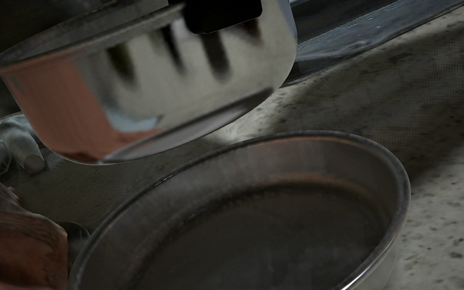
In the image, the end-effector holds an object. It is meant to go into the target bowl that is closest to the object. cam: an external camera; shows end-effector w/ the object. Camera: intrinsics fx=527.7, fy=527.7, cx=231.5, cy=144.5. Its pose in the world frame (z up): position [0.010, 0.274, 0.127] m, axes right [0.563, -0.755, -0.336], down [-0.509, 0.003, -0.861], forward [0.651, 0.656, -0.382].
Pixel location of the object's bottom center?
x=179, y=106
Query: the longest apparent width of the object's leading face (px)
237
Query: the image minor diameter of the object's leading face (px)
67
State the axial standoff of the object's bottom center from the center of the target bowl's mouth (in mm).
40.8
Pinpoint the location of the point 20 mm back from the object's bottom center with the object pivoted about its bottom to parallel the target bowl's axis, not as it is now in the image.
x=159, y=59
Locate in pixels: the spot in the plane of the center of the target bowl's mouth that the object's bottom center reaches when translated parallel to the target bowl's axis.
x=215, y=192
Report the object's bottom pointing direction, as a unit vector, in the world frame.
[0.00, -0.01, -1.00]
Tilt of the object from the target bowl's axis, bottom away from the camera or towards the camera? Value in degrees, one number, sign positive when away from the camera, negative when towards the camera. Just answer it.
-1
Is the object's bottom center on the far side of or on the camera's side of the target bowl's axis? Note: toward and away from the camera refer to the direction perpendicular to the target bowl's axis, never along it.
far side
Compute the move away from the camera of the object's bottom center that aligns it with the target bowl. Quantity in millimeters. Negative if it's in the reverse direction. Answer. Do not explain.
-21.6
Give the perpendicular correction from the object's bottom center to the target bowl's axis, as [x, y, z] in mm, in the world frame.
[-12.9, -17.4, 0.0]
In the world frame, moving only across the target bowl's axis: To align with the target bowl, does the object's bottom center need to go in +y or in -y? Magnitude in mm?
17.4 mm -y
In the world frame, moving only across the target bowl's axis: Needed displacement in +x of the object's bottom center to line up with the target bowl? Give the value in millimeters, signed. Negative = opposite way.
-12.9
